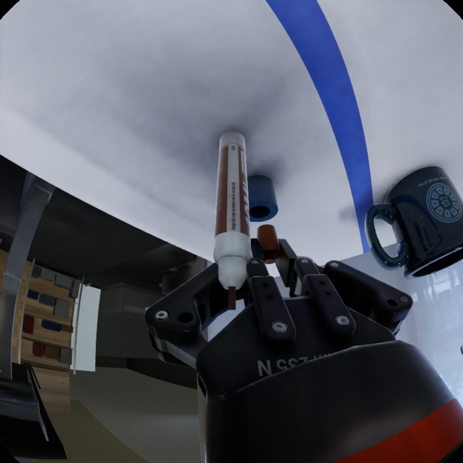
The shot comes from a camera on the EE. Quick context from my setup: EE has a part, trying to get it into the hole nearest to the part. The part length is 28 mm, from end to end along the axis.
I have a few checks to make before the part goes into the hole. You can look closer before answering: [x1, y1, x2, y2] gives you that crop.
[190, 170, 290, 270]
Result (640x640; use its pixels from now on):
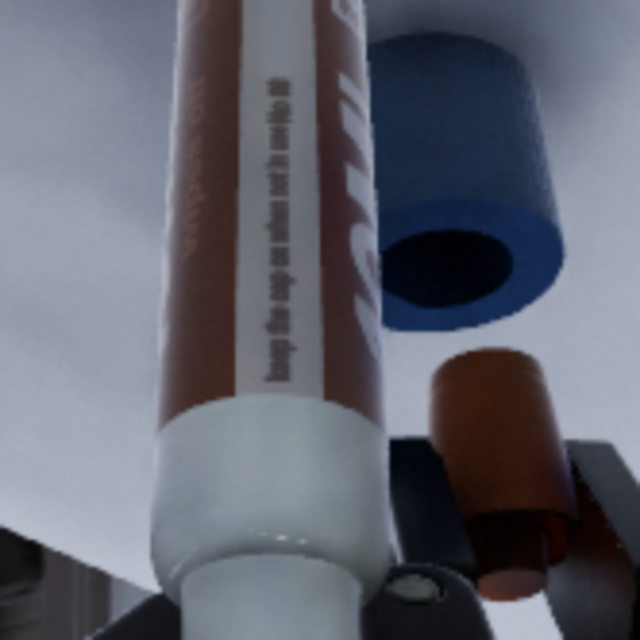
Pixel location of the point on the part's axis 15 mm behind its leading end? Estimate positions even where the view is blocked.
(499, 485)
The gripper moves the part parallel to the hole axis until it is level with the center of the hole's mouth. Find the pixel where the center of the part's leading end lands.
(473, 265)
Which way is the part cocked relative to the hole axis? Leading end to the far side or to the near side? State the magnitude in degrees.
4.8° to the far side
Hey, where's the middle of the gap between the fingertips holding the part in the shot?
(490, 514)
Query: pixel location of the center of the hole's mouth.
(442, 270)
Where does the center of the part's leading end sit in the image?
(487, 380)
